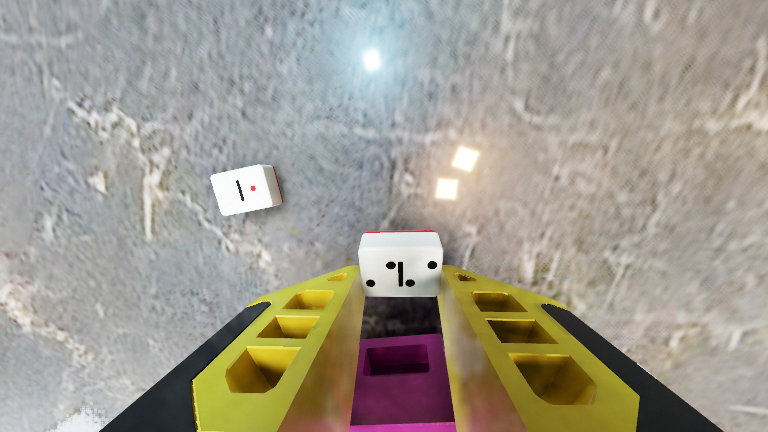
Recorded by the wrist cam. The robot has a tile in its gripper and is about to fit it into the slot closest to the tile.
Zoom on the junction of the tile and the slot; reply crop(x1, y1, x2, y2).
crop(330, 200, 550, 420)
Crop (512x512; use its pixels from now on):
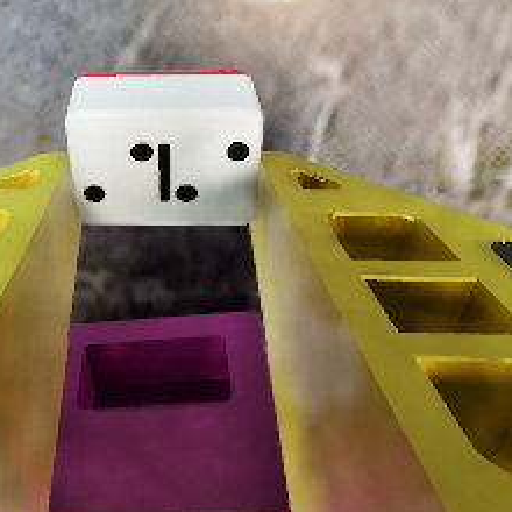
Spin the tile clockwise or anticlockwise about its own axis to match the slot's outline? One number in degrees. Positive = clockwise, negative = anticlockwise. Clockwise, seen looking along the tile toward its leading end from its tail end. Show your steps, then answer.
Across its leading end, its midline runs from (81, 199) to (250, 199)
Matched to the slot, that would run from (81, 200) to (250, 199)
So it's rolled about 0°
Answer: 0
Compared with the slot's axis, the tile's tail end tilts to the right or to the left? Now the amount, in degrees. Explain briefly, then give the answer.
Leading end at (164, 199)
20 mm back along its center line: (162, 98)
If it were straight, that would be at (147, 96)
The difference has a component of 14.2 px to the right
At about 6.39 px/mm, that's 14.2 / 6.39 = 2.2 mm
Its tail end leans asin(2.2 / 20) = 6° that way, so its leading end points to the left
Answer: 6° right
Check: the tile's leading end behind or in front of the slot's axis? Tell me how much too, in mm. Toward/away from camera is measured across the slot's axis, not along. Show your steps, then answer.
Leading end at (164, 199), slot at (152, 370)
Gap along the axis ≈ 41.2 mm
Pushed straight in, it lands at (193, 368)
Its miss has a component of 6.0 px toward the viewer
Scale that way ≈ 4.66 px/mm
Offset = 6.0 / 4.66 = 1.3 mm
Answer: 1.3 mm in front
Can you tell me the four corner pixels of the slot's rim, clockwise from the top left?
(84, 344), (224, 334), (232, 400), (75, 410)
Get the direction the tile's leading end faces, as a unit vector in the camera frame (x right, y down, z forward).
[0.05, 0.91, 0.42]
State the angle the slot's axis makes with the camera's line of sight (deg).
38
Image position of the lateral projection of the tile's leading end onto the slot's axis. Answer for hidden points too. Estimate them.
(118, 203)
